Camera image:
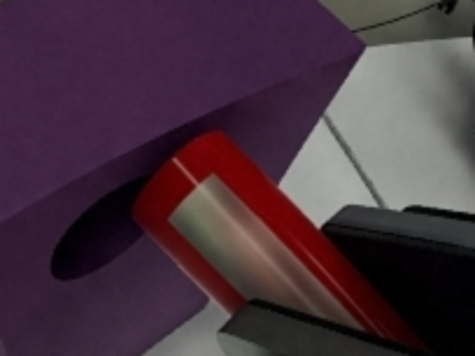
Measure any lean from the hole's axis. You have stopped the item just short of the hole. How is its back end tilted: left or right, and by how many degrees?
Right, 3.8°
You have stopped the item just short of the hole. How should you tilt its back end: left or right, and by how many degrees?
Left, 3.8°
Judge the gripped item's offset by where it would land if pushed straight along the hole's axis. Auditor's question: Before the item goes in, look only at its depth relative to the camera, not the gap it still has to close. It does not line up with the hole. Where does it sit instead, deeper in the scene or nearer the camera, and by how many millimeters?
Nearer the camera, 3.2 mm
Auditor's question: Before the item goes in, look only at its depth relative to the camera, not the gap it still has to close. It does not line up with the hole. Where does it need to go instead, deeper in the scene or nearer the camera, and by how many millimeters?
Deeper in the scene, 3.2 mm
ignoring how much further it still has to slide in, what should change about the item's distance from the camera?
make it farther
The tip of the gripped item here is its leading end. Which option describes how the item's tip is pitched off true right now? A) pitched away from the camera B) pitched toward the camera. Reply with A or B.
B
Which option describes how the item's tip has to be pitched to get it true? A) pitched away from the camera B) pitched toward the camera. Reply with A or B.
A
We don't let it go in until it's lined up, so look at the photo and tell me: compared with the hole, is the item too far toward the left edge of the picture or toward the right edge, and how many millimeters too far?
Toward the right edge, 11.3 mm
